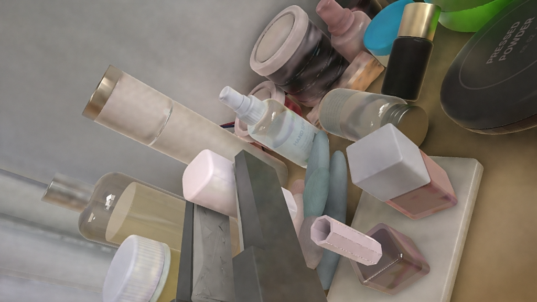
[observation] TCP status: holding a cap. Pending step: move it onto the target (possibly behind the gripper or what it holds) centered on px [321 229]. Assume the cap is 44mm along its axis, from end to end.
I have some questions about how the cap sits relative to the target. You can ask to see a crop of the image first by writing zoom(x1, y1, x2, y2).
zoom(140, 52, 390, 302)
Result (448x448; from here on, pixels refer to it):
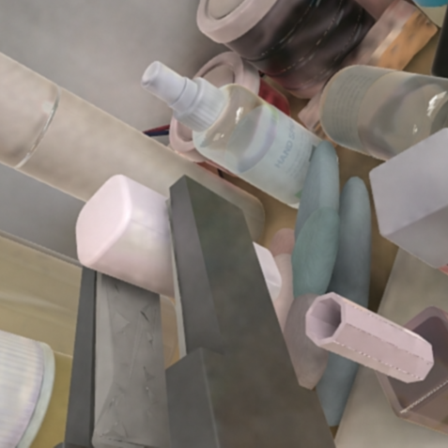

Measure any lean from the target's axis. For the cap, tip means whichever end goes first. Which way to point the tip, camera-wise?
Toward the camera.

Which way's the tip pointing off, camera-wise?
Away from the camera.

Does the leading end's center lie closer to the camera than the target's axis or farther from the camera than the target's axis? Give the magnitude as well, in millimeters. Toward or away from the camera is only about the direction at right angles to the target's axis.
closer, 1 mm

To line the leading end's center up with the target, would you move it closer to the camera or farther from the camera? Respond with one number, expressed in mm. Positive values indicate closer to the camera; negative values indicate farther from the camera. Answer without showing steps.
-1
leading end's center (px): (252, 285)
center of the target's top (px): (325, 318)
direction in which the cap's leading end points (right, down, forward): [0.69, 0.41, 0.59]
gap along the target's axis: 27 mm
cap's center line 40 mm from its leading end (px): (114, 224)
